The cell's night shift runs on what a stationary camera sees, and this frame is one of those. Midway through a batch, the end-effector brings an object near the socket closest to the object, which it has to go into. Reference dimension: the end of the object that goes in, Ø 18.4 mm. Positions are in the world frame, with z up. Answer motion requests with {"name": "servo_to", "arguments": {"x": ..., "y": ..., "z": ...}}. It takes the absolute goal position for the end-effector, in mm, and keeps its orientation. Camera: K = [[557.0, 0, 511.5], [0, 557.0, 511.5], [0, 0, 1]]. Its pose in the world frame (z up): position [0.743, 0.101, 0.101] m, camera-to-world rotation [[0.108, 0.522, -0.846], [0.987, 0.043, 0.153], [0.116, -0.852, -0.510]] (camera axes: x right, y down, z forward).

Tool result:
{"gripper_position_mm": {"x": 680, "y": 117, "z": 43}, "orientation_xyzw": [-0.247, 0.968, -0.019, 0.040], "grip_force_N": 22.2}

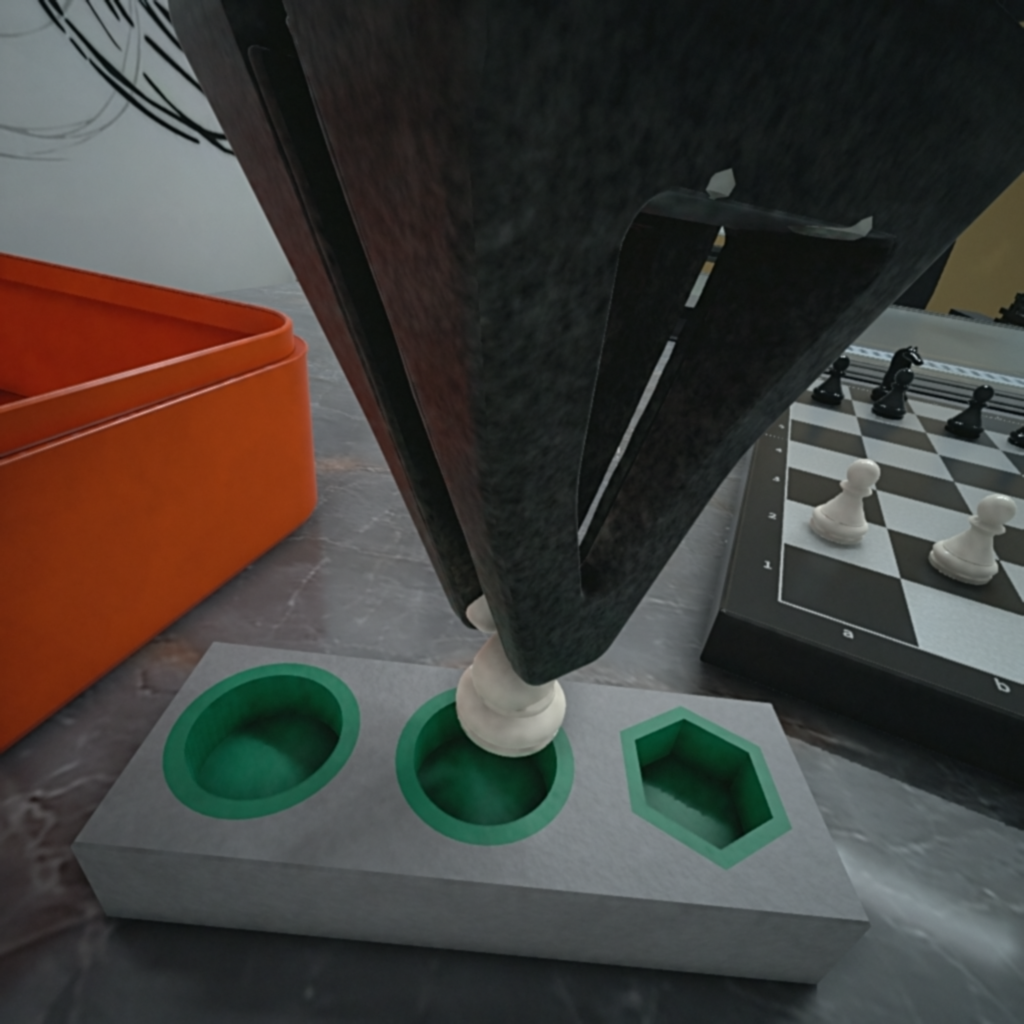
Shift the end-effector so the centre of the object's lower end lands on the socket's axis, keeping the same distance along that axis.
{"name": "servo_to", "arguments": {"x": 685, "y": 113, "z": 43}}
